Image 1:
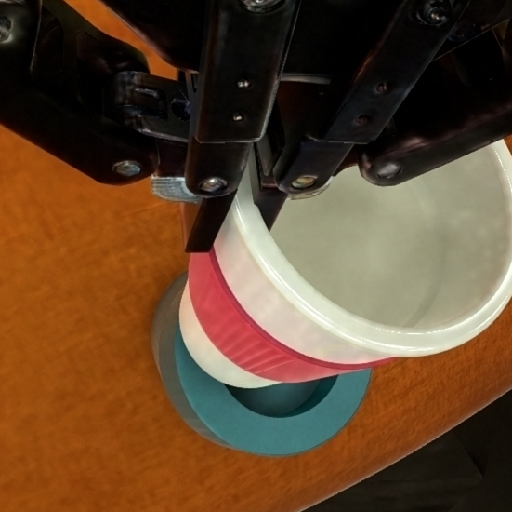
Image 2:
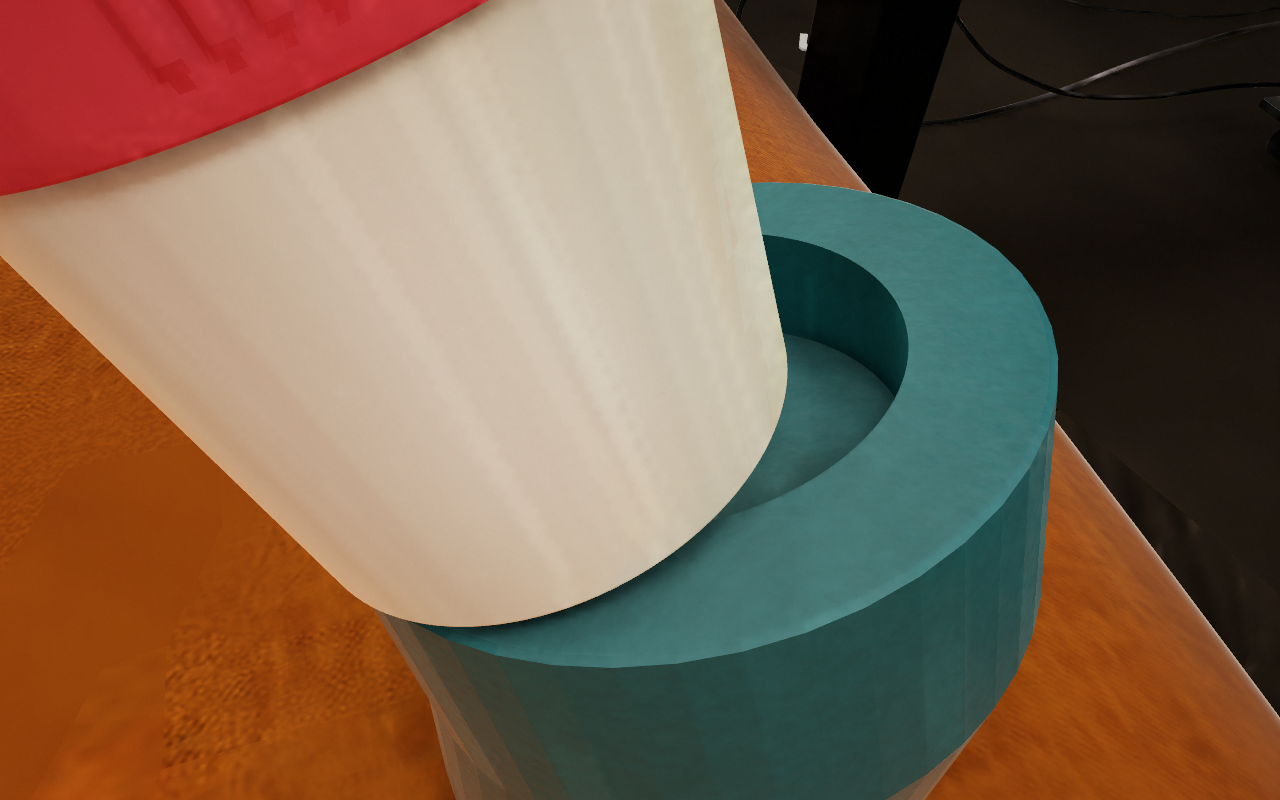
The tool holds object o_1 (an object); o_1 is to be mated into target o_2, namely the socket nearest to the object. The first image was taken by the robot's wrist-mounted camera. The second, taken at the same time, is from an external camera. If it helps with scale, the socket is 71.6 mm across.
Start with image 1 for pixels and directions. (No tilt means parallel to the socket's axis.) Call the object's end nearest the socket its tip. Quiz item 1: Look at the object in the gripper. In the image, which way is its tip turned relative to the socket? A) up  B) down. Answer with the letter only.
B
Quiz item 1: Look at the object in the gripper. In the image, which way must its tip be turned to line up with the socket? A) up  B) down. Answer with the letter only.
A
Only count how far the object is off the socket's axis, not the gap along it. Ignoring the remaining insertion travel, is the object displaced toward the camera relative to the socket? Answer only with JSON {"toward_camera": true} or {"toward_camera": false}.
{"toward_camera": true}
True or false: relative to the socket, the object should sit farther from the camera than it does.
True
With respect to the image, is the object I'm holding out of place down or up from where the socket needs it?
up
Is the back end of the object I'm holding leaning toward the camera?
Yes.
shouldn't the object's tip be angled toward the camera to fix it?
yes
